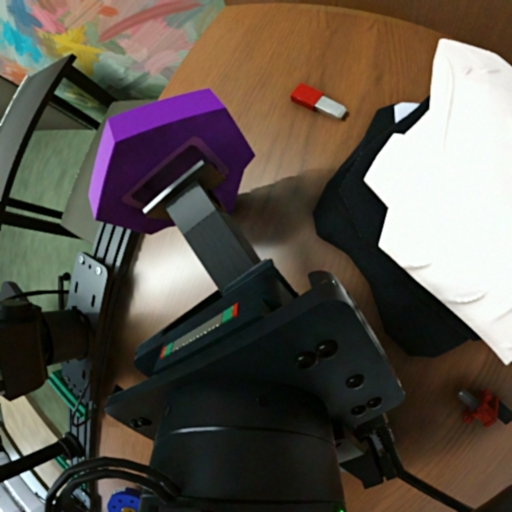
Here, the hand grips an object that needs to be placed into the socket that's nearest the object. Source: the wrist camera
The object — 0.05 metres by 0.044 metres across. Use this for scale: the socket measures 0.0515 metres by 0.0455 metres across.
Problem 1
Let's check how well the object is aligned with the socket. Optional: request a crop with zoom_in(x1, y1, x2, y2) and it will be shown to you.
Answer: zoom_in(100, 100, 290, 290)
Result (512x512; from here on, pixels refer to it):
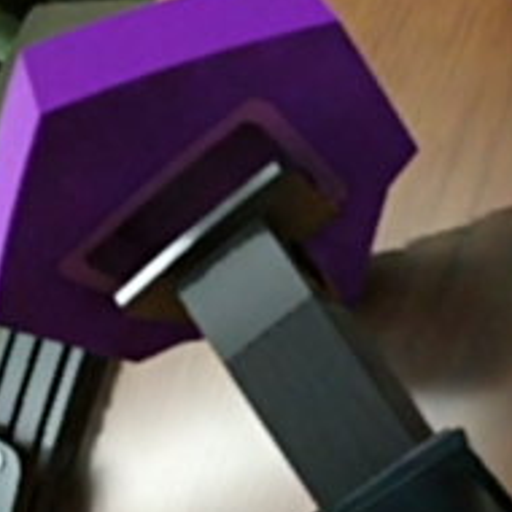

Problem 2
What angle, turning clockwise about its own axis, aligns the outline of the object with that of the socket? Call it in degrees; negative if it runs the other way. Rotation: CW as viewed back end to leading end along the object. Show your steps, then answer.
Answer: Across its leading end, its midline runs from (155, 304) to (308, 178)
Matched to the socket, that would run from (156, 304) to (307, 178)
So it's rolled about 1° clockwise
Answer: -1

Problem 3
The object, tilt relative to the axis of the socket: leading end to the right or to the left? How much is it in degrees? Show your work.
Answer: Leading end at (228, 242)
50 mm back along its center line: (339, 408)
If it were straight, that would be at (320, 410)
The difference has a component of 18.9 px to the right
At about 4.43 px/mm, that's 18.9 / 4.43 = 4.3 mm
Its back end leans asin(4.3 / 50) = 5° that way, so its leading end points to the left
Answer: left, 5°

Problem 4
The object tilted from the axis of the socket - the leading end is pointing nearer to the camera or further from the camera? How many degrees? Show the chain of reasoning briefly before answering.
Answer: If it were straight, the object would be seen about 56° from end-on
It's seen about 67° from end-on
Its back end leans 67 - 56 = 11° further from the camera, so its leading end points nearer to the camera
Answer: nearer, 11°

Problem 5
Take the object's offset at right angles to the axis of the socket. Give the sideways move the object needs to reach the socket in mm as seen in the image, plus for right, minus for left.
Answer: -1.4 mm

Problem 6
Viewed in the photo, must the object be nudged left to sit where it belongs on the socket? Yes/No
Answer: Yes

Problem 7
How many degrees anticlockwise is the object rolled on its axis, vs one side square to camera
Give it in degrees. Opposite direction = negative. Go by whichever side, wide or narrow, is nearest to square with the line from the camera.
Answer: 14

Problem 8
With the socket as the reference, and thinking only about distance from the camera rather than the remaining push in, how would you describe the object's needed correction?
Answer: Closer to the camera

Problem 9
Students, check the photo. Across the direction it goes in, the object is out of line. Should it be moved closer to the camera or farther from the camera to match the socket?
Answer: Closer
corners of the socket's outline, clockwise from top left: (78, 263), (250, 115), (332, 196), (186, 308)
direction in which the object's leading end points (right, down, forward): [-0.57, -0.82, 0.03]
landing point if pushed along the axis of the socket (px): (221, 229)
